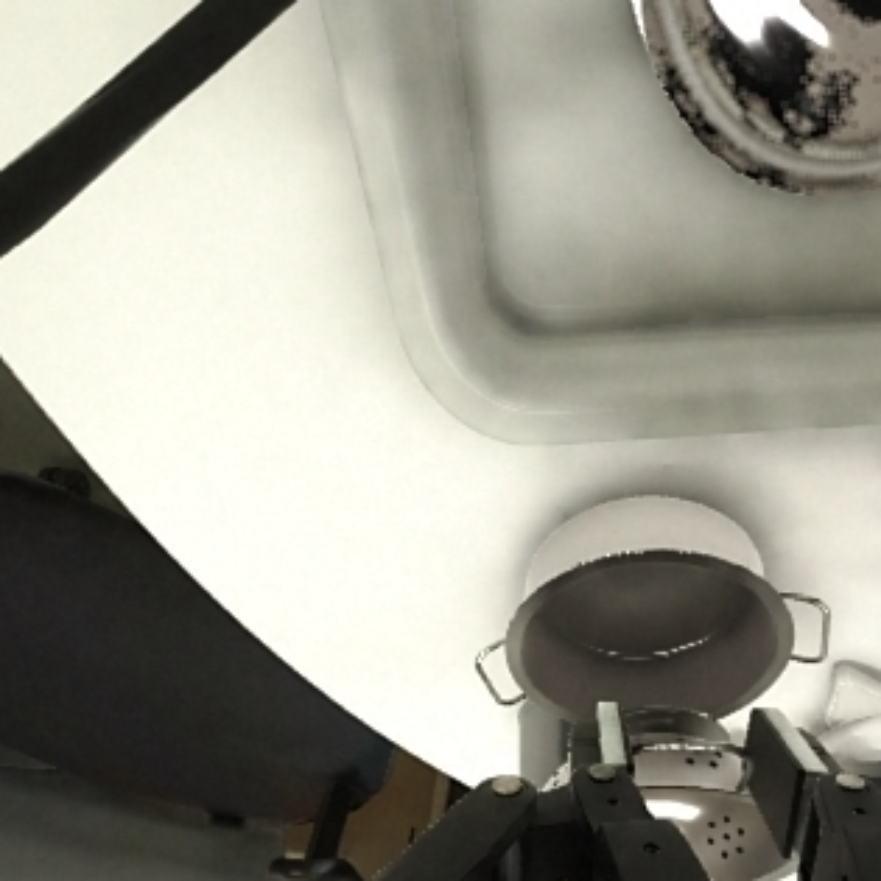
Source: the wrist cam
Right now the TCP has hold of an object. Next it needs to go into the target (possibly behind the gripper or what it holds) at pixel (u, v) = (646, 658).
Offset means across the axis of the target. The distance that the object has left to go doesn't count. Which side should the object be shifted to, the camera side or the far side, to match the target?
The camera side, 28.3 mm.
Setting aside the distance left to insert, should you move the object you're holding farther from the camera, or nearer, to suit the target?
Nearer
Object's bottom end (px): (652, 747)
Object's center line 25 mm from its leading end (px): (656, 811)
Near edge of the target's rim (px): (639, 563)
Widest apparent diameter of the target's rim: 260 px
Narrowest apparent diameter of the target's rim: 164 px
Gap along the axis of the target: 19.2 mm
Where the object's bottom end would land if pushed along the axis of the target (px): (649, 704)
